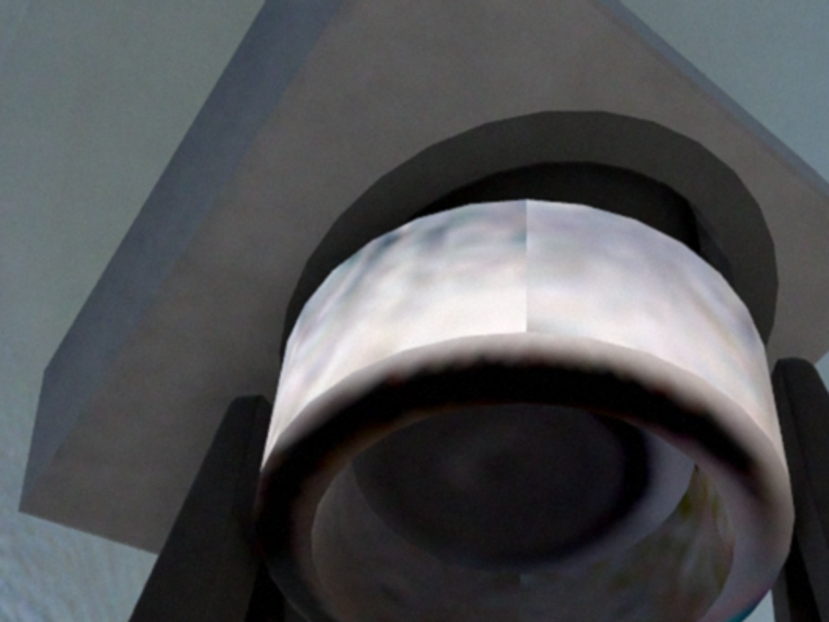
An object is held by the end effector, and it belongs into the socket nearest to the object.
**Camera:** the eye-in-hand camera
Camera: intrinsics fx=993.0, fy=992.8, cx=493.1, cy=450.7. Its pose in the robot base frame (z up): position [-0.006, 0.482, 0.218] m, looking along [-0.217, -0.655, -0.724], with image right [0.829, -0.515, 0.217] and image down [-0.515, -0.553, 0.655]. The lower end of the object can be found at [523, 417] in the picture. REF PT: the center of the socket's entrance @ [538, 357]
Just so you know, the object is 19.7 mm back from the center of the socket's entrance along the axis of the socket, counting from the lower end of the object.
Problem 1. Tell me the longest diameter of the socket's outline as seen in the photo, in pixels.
422
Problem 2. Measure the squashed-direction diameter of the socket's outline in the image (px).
327
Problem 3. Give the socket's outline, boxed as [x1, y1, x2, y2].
[328, 161, 736, 506]
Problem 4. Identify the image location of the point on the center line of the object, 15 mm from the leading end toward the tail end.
[522, 512]
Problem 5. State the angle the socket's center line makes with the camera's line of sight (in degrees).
39
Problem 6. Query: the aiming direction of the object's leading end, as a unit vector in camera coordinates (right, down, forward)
[0.03, -0.69, 0.73]
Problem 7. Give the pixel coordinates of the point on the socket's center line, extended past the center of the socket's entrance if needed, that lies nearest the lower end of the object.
[578, 452]
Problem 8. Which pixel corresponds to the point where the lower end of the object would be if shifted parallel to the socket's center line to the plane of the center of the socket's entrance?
[486, 321]
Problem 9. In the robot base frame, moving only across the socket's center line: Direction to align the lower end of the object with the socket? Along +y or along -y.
-y
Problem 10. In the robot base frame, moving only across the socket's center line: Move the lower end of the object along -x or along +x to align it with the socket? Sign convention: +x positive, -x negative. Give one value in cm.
0.24
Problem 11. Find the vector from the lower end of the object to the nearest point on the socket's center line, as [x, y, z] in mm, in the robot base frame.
[2.4, -9.6, 0.0]
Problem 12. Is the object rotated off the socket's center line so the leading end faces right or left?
Right
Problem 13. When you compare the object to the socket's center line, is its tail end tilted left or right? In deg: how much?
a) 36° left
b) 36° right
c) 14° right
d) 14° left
d
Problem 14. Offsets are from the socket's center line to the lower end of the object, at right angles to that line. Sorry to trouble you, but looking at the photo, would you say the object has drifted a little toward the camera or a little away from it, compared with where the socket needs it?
toward
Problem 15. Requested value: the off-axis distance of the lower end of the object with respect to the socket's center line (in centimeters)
0.99
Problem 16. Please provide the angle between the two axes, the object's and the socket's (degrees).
14
